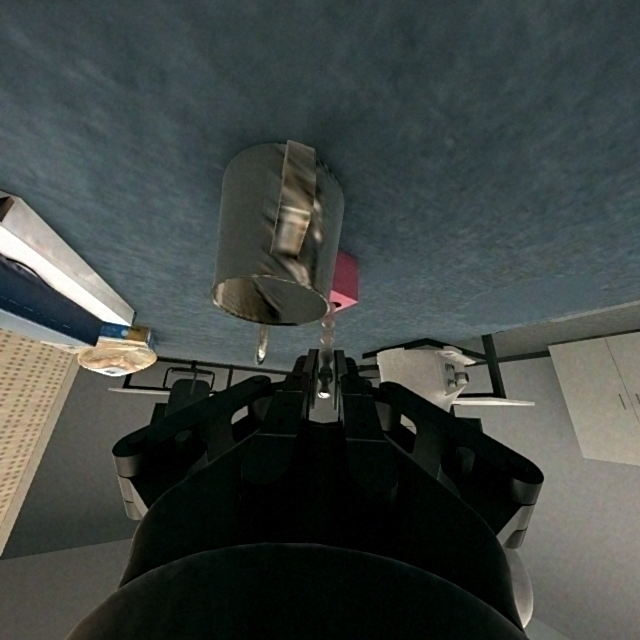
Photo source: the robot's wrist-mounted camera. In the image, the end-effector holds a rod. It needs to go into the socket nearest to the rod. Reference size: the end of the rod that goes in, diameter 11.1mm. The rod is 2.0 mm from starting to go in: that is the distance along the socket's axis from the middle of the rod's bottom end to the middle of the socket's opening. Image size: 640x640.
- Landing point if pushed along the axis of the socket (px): [329, 303]
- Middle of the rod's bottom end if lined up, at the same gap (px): [334, 307]
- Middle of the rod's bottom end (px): [329, 305]
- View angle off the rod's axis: 46.9 degrees
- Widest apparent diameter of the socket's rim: 14 px
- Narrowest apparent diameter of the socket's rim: 6 px
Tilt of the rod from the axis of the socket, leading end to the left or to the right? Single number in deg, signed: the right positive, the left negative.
1.0
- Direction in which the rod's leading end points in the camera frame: [0.07, -0.77, 0.64]
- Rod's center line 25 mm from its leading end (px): [328, 328]
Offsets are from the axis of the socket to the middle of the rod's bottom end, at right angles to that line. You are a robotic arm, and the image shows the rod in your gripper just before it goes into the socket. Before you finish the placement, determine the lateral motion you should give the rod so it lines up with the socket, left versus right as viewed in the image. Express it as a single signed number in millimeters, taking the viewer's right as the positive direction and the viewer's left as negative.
+4.2 mm
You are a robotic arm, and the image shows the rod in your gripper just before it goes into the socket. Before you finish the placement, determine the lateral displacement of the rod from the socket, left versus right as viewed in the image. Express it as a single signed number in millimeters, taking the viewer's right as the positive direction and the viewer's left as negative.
-4.2 mm
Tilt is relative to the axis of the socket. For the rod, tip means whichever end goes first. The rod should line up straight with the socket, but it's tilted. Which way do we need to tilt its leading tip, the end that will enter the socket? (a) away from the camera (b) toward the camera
b
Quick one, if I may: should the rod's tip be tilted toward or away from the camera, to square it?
Toward
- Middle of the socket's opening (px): [334, 305]
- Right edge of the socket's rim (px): [341, 305]
